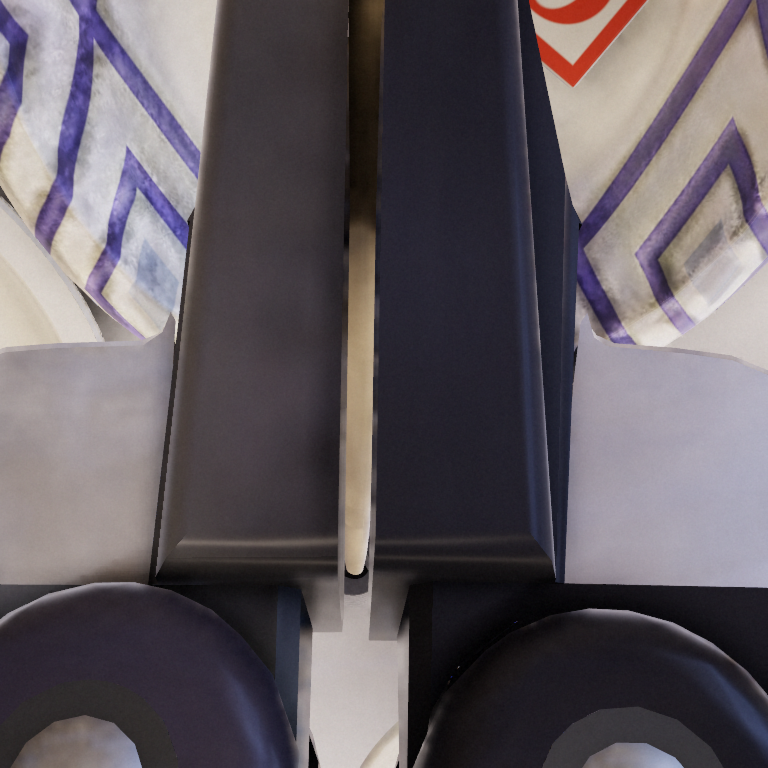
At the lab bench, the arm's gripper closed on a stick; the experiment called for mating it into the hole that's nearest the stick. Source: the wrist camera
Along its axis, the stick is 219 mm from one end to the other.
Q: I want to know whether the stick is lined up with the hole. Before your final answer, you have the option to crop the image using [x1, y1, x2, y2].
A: [290, 550, 390, 650]
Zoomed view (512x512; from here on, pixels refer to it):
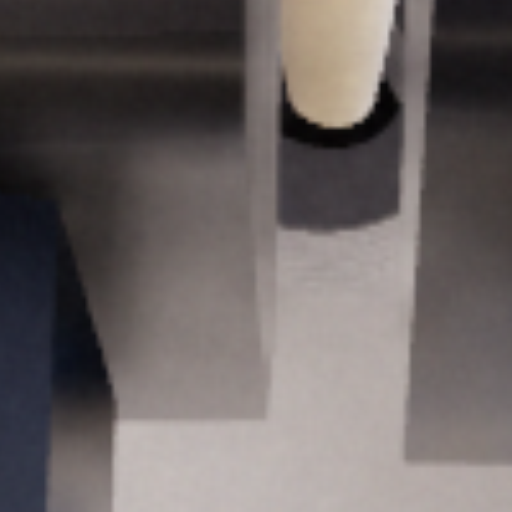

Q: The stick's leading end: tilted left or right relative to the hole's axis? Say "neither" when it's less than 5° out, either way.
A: neither

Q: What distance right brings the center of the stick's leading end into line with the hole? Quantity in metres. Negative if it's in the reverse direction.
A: -0.0003

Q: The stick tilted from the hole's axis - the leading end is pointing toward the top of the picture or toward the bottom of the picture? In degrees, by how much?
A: 1° up

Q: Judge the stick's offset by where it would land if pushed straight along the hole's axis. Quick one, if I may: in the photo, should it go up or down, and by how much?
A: Up, 2.4 mm

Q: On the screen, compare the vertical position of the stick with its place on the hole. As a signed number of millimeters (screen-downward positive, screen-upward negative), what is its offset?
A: +2.4 mm
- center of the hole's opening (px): (325, 68)
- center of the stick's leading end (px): (331, 93)
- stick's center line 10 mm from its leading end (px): (333, 53)
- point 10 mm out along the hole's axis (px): (326, 26)

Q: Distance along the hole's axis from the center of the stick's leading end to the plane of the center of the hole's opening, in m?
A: Can't tell exactly when looking along the axis: about 0.0000 to 0.0180 m. A side view would help.
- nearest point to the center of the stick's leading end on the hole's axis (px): (326, 40)
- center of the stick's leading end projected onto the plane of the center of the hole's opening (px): (330, 119)
